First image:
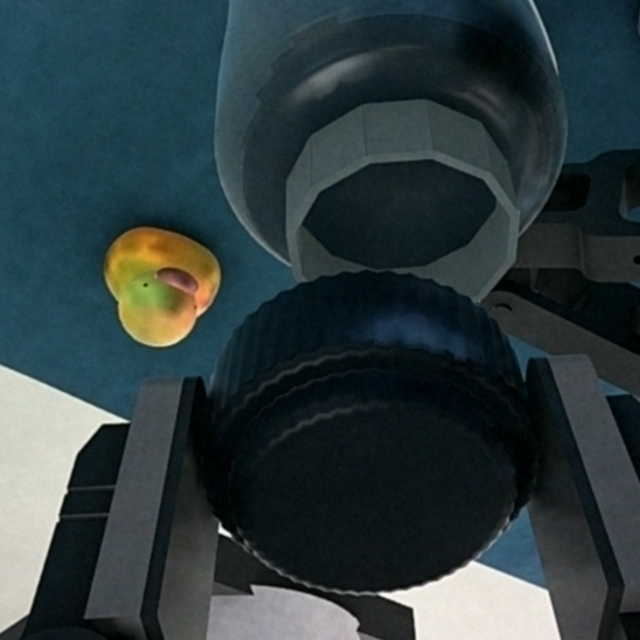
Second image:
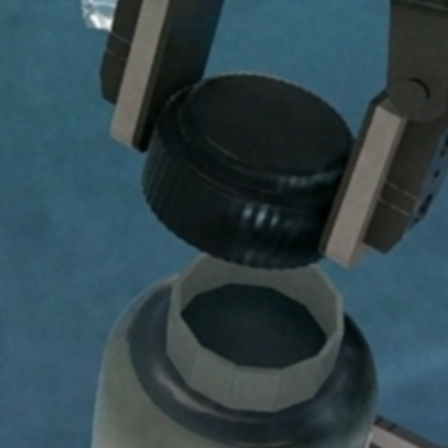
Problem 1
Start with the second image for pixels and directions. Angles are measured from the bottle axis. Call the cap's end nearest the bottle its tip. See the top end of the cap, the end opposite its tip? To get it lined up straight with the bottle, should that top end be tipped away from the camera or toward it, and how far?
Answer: Toward the camera, 11 degrees.

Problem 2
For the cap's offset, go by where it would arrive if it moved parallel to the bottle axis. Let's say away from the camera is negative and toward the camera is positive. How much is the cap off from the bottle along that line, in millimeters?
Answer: -1 mm

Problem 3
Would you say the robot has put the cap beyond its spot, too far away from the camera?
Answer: Yes

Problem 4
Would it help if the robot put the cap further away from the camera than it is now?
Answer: No

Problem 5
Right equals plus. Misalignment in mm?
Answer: -7 mm

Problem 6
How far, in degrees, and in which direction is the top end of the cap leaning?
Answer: 4° to the right
